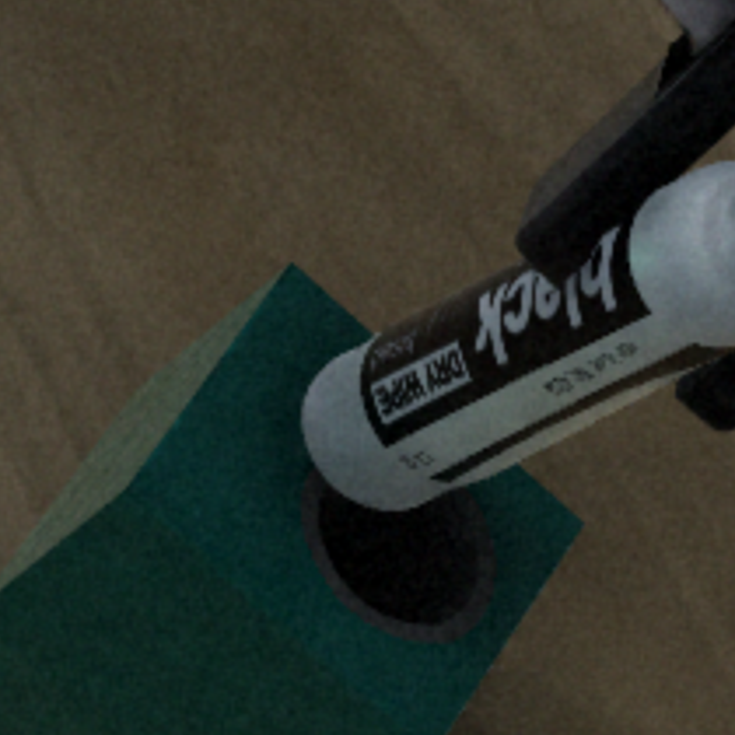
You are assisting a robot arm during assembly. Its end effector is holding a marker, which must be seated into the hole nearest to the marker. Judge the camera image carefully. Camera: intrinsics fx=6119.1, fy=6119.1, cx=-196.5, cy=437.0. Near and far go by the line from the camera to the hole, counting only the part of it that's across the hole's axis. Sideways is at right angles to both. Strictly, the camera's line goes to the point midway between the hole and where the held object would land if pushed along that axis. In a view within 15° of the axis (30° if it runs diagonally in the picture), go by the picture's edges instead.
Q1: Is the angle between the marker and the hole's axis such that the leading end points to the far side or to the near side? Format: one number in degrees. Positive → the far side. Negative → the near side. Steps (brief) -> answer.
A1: If it were straight, the marker would be seen about 40° from end-on
It's seen about 26° from end-on
Its back end leans 40 - 26 = 14° to the near side, so its leading end points to the far side
Answer: 14
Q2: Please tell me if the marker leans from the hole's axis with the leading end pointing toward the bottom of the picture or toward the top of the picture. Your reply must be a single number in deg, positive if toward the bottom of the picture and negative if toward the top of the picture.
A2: -5
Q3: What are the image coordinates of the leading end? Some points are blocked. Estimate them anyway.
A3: (377, 431)
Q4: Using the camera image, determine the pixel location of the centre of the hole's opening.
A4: (398, 542)
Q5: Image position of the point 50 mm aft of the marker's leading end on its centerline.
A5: (570, 331)
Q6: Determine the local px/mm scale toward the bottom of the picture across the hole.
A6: 9.2
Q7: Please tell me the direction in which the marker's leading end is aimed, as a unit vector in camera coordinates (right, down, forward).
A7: [-0.31, 0.20, 0.93]
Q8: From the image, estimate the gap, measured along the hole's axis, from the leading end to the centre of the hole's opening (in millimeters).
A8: 4.8 mm
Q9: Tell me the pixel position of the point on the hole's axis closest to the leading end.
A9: (420, 525)
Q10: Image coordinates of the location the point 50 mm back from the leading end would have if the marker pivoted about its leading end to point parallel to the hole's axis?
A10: (626, 241)
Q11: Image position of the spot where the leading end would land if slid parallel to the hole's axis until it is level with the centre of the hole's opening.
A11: (355, 448)
